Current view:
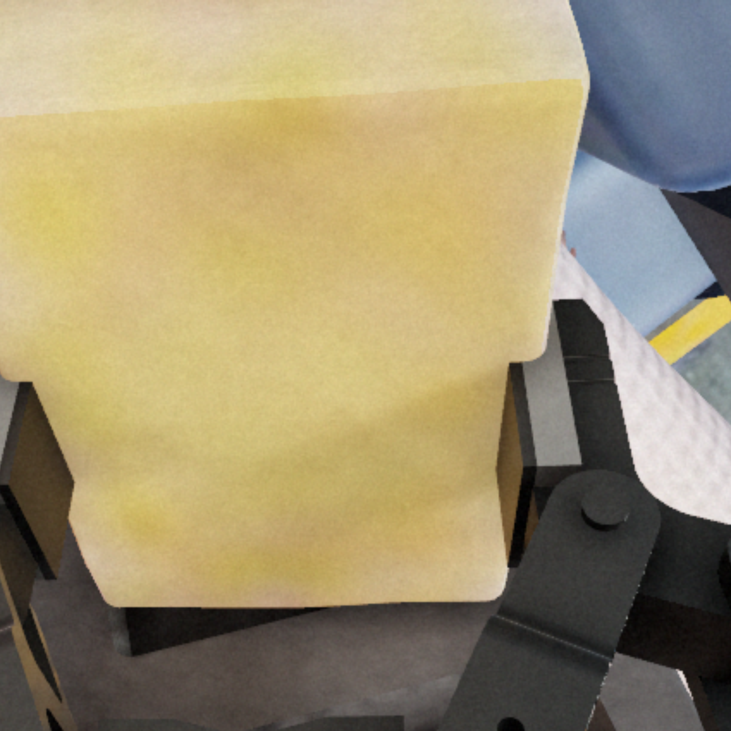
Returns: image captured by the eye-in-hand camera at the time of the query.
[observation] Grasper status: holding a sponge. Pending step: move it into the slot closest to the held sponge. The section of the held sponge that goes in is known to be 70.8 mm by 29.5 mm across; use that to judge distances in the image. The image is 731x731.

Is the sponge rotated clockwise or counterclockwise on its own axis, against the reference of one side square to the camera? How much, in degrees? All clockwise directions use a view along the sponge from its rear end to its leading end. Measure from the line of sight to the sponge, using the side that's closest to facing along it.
Clockwise, 7 deg
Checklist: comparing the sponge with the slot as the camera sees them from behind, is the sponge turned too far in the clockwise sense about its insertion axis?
Yes
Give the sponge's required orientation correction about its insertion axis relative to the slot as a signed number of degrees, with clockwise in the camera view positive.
-16°
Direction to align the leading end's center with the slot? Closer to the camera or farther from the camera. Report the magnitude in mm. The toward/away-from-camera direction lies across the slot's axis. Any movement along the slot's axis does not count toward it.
Farther, 3.0 mm
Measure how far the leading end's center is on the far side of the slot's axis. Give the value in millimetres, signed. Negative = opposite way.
-3.0
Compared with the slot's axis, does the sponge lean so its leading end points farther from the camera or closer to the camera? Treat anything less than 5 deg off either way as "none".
none
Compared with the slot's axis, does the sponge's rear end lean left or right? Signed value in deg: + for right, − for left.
-1
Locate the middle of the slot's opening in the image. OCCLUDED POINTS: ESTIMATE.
[302, 531]
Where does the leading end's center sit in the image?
[303, 542]
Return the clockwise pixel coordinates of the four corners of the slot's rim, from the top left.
[89, 508], [465, 417], [531, 555], [116, 662]
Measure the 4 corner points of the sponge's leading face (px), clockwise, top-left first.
[124, 484], [489, 472], [504, 607], [105, 615]
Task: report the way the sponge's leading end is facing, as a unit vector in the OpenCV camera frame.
[0.09, 0.58, 0.81]
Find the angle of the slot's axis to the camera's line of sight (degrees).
35 deg
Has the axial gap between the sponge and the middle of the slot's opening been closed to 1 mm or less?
Yes
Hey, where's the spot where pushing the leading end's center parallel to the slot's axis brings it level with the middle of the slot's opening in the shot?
[303, 544]
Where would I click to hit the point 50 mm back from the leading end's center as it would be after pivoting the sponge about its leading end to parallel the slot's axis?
[282, 347]
